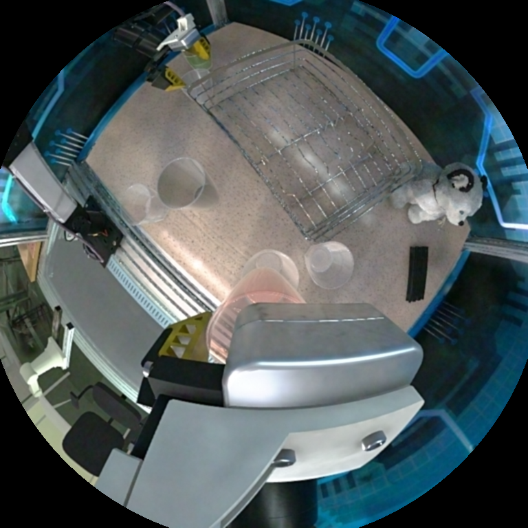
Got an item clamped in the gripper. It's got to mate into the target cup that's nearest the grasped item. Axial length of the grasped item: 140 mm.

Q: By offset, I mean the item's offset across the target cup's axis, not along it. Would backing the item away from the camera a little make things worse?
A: Yes

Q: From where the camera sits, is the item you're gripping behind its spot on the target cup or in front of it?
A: Behind

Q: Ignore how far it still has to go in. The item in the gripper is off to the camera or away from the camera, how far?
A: Away from the camera, 8.5 mm.

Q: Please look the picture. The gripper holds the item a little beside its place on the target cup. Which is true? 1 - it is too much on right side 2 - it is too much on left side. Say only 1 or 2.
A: 2

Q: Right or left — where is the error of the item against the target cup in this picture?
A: Left
